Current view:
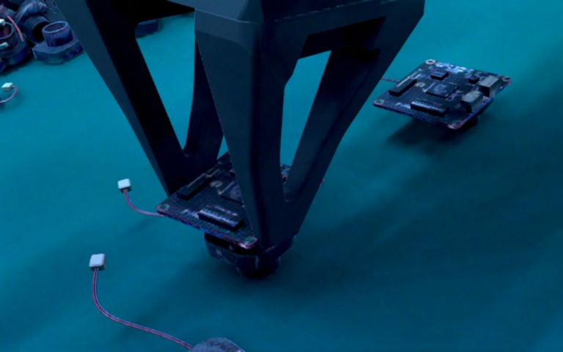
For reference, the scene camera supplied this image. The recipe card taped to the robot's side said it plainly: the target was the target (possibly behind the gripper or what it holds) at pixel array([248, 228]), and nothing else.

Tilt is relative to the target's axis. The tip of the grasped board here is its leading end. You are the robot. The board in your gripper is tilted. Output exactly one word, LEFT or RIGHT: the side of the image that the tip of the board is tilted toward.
LEFT
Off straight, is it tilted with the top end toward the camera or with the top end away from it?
Top toward
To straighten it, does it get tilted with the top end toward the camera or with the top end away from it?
Top away
